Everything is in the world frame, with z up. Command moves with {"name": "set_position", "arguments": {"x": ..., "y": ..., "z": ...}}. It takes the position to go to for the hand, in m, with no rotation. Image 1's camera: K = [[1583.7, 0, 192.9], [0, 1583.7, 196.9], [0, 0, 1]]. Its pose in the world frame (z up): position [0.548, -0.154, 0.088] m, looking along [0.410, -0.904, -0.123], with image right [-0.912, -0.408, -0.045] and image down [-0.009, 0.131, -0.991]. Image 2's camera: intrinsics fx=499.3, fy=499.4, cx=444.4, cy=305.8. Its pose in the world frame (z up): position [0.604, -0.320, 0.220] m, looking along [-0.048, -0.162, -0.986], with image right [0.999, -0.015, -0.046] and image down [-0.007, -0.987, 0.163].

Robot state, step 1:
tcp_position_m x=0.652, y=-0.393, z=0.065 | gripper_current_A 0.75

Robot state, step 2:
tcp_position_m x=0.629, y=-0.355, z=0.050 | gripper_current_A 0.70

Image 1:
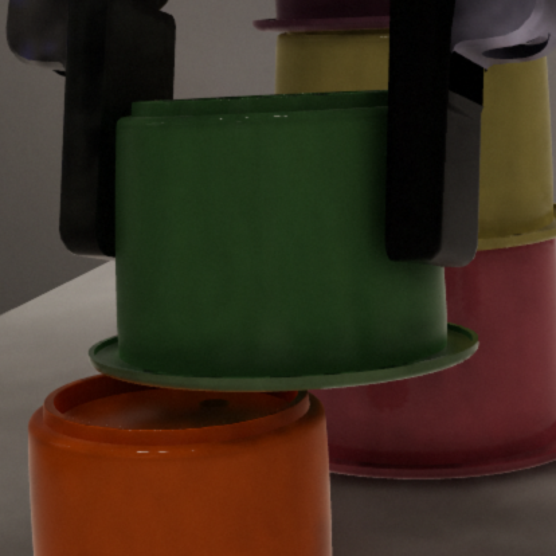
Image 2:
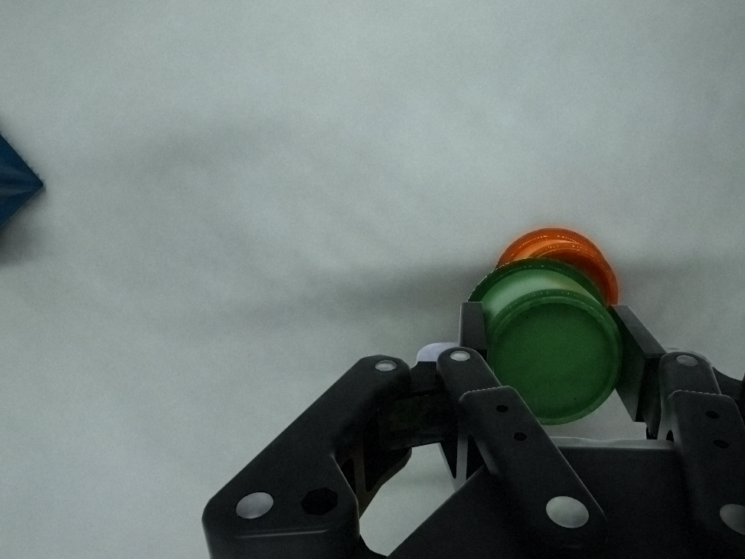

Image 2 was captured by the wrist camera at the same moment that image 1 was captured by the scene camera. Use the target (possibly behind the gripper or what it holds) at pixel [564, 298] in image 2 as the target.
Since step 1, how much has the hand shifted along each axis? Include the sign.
x=-0.023, y=0.038, z=-0.015

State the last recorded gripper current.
0.70 A

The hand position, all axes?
x=0.629, y=-0.355, z=0.050

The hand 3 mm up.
{"name": "set_position", "arguments": {"x": 0.629, "y": -0.355, "z": 0.053}}
